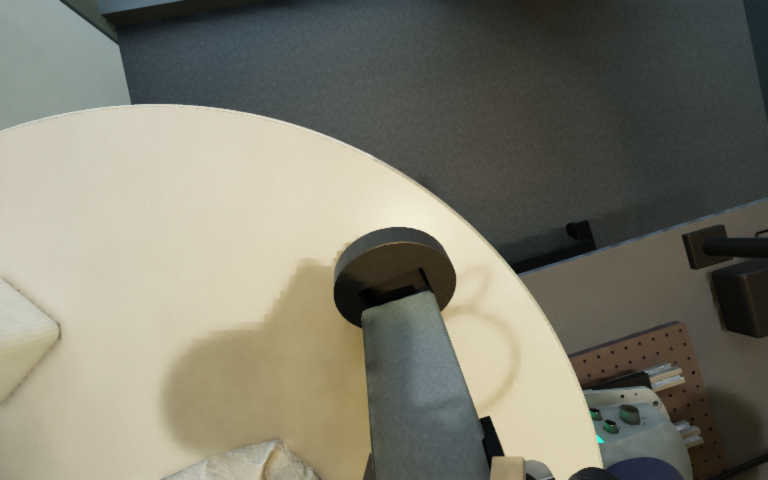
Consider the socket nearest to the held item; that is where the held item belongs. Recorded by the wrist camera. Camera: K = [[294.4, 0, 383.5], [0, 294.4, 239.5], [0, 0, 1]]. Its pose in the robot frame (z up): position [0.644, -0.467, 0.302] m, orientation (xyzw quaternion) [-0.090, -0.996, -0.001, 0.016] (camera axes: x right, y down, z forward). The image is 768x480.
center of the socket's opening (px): (396, 292)
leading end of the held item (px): (401, 312)
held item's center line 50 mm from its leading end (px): (416, 381)
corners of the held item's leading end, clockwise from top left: (363, 308), (429, 288), (437, 315), (376, 334)
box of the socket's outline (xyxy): [356, 266, 433, 316]
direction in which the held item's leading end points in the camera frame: [-0.12, -0.56, 0.82]
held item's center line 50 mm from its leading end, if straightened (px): (417, 382)
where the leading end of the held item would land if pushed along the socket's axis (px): (396, 289)
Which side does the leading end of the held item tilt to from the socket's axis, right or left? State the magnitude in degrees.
right, 1°
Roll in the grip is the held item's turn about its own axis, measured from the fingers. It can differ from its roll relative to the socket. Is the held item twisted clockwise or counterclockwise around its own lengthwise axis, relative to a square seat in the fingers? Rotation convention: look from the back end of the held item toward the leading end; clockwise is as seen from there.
clockwise
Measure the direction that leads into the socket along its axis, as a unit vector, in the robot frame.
[0.00, -0.58, -0.82]
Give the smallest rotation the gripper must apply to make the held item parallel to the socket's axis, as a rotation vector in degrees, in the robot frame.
[-1, 0, 0]
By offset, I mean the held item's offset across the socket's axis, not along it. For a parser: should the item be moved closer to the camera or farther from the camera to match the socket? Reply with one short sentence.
It should be moved farther from the camera.
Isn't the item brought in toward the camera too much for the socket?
Yes
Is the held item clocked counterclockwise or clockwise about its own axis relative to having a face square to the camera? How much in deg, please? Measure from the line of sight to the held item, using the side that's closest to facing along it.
counterclockwise, 7°
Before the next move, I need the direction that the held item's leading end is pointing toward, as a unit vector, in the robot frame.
[-0.01, -0.56, -0.83]
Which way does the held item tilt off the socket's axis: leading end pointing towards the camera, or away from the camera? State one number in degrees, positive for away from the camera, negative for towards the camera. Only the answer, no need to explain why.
1
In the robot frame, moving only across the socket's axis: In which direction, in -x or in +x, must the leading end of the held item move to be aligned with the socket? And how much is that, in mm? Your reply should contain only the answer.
0 mm
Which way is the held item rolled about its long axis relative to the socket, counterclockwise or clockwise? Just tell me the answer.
clockwise
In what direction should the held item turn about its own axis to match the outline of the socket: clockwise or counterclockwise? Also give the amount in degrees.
counterclockwise, 6°
